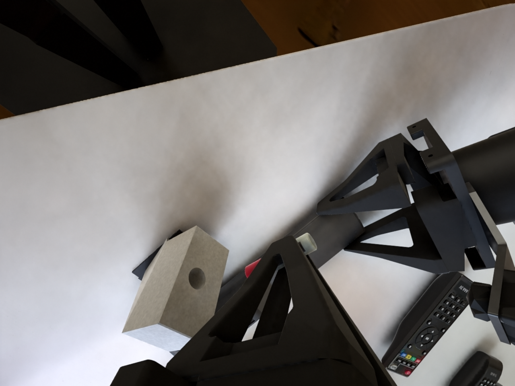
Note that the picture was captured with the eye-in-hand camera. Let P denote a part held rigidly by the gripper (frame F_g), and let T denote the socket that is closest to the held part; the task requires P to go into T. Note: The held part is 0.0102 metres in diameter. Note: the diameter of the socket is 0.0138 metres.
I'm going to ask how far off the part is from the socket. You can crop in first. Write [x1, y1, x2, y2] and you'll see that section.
[160, 230, 260, 330]
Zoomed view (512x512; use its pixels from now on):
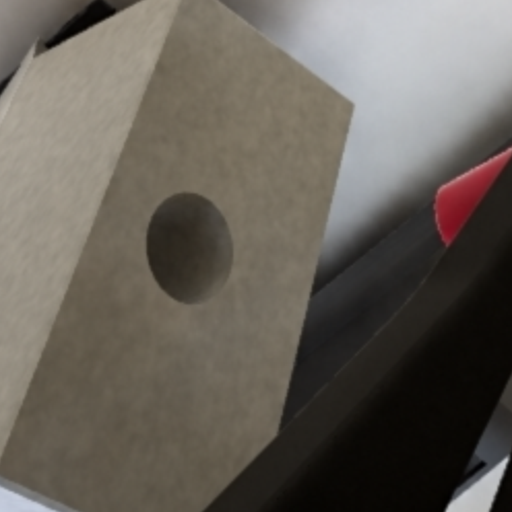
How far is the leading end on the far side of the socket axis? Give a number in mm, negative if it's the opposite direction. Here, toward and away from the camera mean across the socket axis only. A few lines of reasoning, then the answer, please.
Leading end at [452, 233], socket at [191, 247]
Gap along the axis ≈ 34.9 mm
Pushed straight in, it lands at [249, 298]
Its miss has a component of 44.8 px to the far side
Scale that way ≈ 6.1 px/mm
Offset = 44.8 / 6.1 = 7.3 mm
So: 7.3
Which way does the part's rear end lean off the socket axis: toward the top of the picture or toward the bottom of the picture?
Up
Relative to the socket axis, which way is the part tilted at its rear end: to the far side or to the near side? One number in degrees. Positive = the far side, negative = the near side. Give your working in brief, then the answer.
If it were straight, the part would be seen about 52° from end-on
It's seen about 62° from end-on
Its rear end leans 62 - 52 = 10° to the far side, so its leading end points to the near side
So: 10
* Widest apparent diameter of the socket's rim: 112 px
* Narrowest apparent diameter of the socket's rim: 86 px
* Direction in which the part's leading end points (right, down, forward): [-0.80, 0.53, 0.28]
